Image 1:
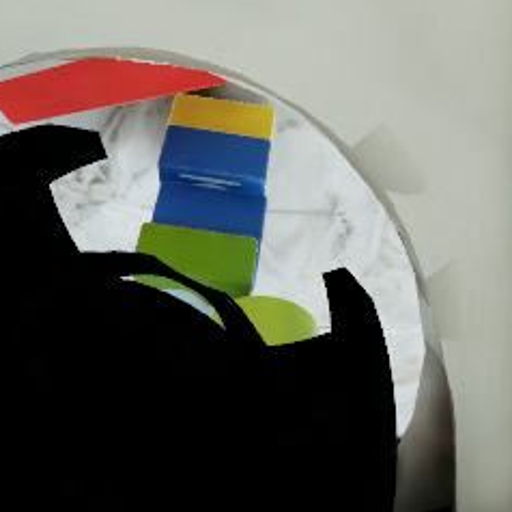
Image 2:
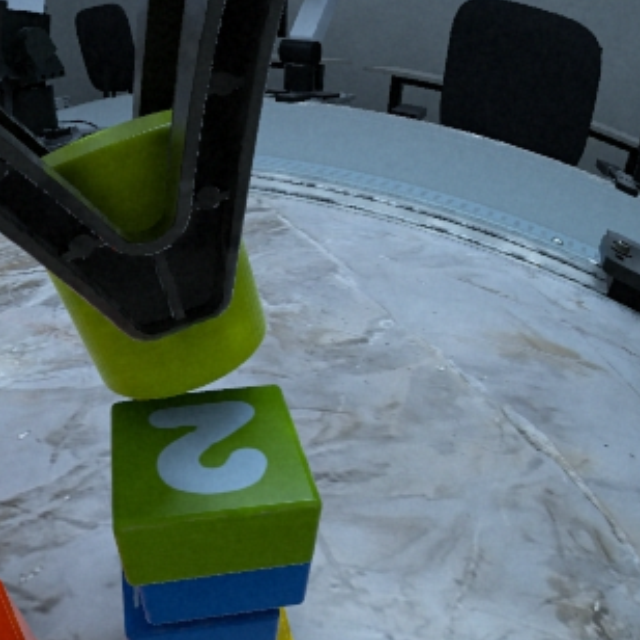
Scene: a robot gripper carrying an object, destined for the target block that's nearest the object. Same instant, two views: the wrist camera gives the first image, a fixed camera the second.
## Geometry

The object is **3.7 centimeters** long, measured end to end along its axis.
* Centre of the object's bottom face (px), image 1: [262, 332]
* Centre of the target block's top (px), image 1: [192, 306]
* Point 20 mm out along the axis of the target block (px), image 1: [178, 379]
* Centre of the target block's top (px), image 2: [206, 444]
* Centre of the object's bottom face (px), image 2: [183, 349]
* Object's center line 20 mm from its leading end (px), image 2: [142, 242]
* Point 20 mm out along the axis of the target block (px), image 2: [200, 326]
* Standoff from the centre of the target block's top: 5 mm
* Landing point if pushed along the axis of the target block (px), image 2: [185, 375]
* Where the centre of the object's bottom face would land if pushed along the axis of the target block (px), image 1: [264, 313]
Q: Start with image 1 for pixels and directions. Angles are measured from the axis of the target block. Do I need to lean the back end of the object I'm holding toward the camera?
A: No.
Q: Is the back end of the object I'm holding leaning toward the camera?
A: Yes.
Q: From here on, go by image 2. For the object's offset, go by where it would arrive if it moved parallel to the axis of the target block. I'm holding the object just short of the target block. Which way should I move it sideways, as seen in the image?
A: Right.
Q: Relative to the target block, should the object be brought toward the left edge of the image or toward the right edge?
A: It should be brought toward the right edge.
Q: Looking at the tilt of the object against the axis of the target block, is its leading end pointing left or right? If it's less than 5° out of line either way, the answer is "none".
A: Right
